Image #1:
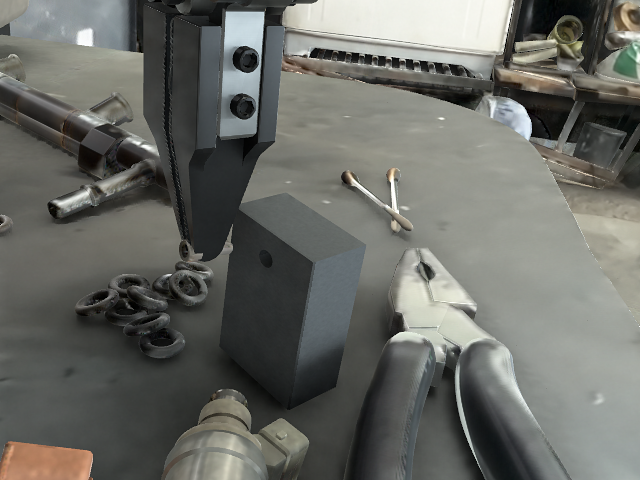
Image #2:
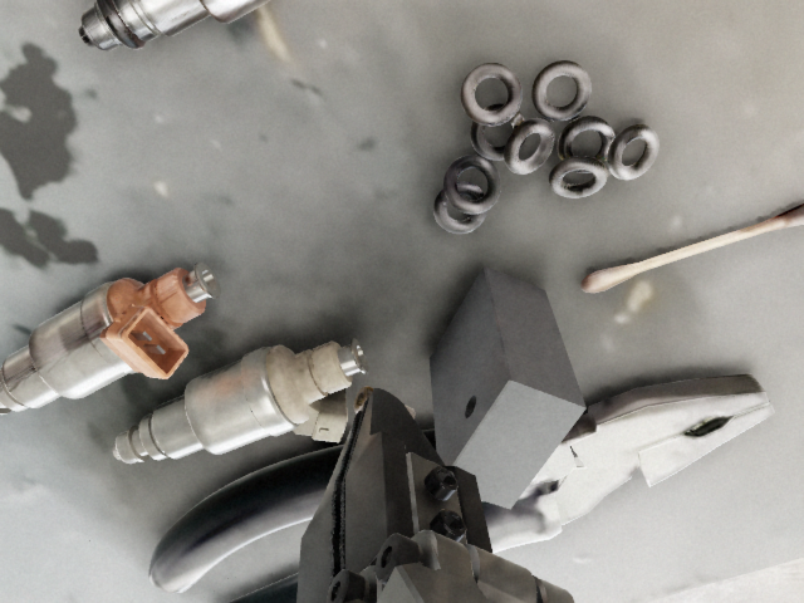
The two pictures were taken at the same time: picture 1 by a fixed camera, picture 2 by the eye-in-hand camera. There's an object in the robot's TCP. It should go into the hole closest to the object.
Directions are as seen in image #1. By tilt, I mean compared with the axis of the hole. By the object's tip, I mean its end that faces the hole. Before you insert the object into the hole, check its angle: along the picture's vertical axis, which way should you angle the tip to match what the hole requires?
Up
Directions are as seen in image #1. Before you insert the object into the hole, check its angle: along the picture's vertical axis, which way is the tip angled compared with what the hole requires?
Down
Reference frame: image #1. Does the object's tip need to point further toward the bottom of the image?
No
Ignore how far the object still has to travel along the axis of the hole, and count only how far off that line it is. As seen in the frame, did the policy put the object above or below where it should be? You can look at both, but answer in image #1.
Above
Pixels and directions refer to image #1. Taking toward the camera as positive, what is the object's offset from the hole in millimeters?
7 mm
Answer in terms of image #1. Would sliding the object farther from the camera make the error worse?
No
